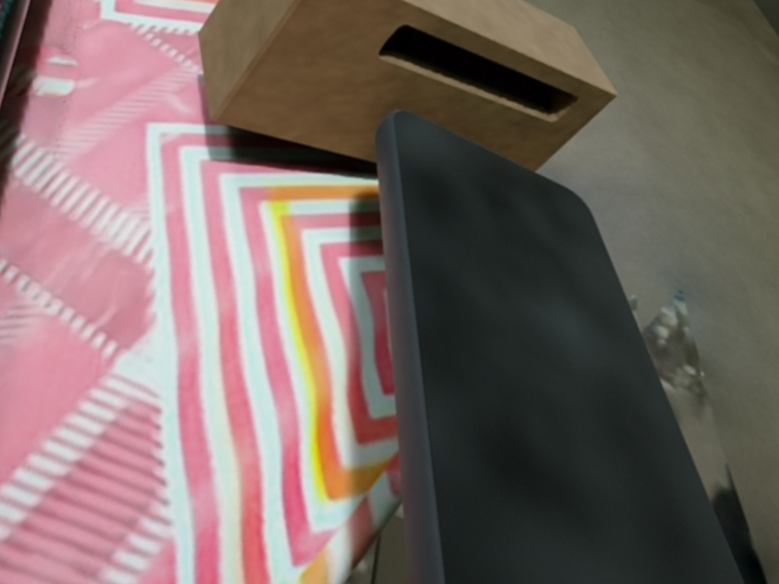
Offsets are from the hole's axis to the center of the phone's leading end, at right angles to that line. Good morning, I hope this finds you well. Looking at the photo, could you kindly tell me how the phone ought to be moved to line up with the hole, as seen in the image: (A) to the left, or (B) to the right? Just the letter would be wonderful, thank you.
B

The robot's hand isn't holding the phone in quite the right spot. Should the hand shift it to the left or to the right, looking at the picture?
It should shift it to the right.

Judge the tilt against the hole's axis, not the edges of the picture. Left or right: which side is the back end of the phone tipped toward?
Left

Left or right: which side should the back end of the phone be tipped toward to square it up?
Right

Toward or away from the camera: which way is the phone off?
Away from the camera

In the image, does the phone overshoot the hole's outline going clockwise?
No.

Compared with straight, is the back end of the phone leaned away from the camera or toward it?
Toward the camera
